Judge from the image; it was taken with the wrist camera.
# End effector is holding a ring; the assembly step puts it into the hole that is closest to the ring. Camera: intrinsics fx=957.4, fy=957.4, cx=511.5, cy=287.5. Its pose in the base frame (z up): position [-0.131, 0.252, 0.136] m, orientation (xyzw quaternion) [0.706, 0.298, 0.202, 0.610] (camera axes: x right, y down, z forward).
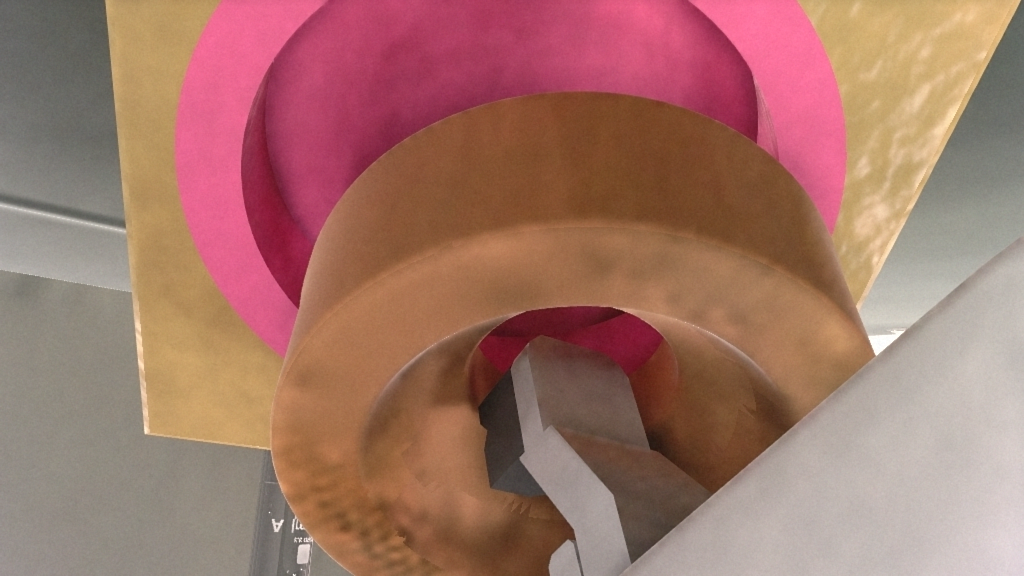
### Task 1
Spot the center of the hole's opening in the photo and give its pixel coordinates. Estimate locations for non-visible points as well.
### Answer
(509, 209)
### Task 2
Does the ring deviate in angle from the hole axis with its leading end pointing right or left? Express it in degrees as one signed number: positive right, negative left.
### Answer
0
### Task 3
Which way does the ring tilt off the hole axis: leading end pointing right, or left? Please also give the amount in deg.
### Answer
0°
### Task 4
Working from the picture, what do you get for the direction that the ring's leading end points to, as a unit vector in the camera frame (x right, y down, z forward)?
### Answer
[0.01, -0.63, 0.77]
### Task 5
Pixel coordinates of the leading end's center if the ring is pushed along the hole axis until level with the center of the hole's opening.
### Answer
(565, 257)
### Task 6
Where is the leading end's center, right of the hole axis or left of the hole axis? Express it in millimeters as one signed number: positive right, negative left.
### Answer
9.1
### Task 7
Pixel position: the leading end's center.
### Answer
(569, 322)
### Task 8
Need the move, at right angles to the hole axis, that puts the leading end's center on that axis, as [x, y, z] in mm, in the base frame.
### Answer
[-12.0, -1.4, -5.6]
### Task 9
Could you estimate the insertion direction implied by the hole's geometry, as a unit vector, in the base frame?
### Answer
[0.41, -0.52, -0.75]
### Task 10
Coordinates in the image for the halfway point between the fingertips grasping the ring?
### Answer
(480, 445)
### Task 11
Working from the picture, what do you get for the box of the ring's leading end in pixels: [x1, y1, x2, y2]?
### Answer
[307, 86, 836, 488]
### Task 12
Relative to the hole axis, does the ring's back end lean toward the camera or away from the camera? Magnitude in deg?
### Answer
1° away
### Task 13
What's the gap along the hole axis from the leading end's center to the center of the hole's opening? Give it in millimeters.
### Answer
16.7 mm
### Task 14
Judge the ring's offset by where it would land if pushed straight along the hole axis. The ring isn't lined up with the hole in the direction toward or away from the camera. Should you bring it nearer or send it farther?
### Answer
Nearer
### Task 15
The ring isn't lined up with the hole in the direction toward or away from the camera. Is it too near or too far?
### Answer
Too far
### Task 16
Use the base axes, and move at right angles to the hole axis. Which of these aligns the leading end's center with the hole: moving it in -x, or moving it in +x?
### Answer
-x
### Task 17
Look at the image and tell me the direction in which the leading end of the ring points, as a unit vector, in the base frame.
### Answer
[0.40, -0.51, -0.76]
